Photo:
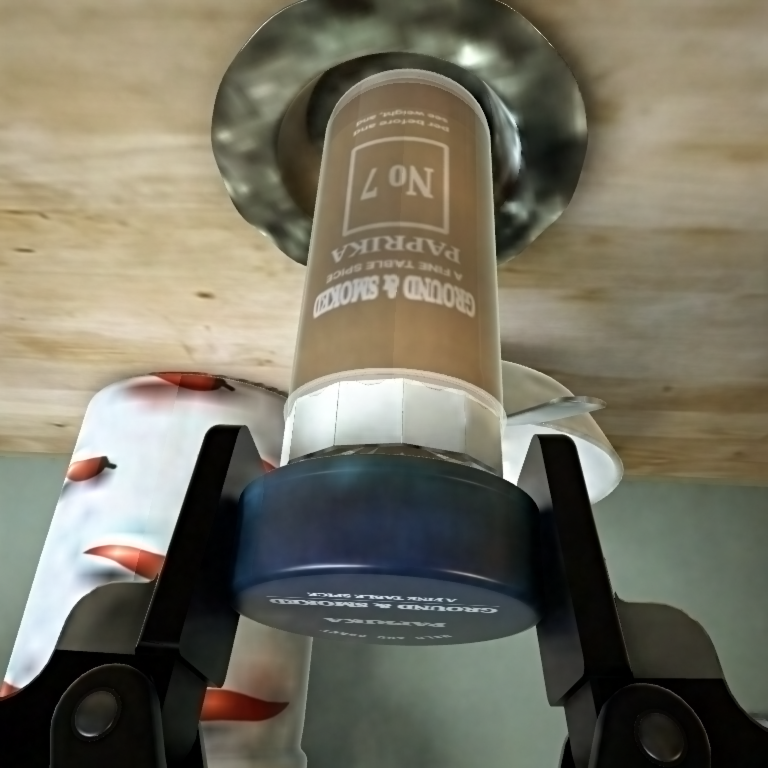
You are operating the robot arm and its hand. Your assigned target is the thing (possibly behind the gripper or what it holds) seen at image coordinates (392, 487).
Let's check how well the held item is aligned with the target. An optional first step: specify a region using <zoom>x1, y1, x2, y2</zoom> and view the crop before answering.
<zoom>120, 250, 590, 720</zoom>
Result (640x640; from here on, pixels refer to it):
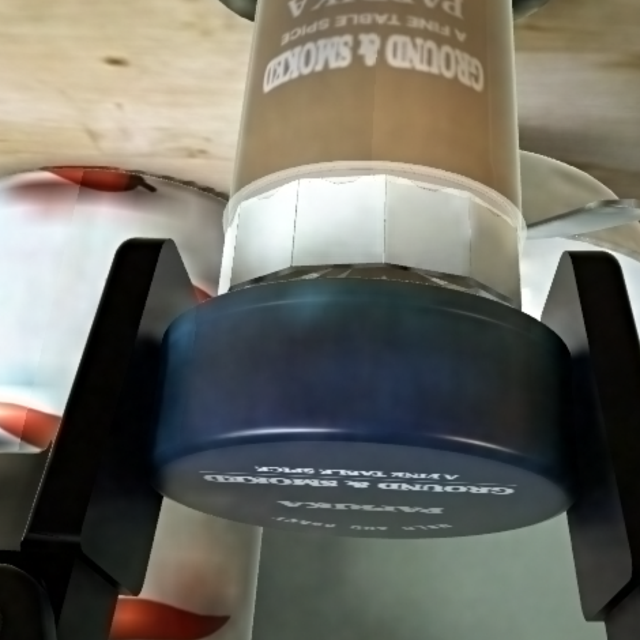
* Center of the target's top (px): (370, 323)
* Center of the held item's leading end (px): (365, 368)
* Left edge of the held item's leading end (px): (165, 358)
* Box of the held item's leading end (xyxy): [162, 276, 572, 429]
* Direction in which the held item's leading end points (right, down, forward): [0.05, -0.83, 0.55]
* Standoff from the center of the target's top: 10.4 mm
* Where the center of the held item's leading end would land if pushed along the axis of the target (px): (368, 291)

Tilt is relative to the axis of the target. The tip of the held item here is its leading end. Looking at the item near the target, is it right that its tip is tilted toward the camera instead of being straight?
No

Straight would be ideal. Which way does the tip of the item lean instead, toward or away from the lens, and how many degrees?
Away from the lens, 5°

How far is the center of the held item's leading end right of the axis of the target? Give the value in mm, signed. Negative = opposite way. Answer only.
-0.5

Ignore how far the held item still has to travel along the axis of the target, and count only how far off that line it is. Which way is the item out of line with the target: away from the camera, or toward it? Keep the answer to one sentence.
It is out of line toward the camera.

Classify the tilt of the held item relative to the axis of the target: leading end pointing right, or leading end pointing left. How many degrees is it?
0°

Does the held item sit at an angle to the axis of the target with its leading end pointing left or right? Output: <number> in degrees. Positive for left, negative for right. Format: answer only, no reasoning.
0
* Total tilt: 5°
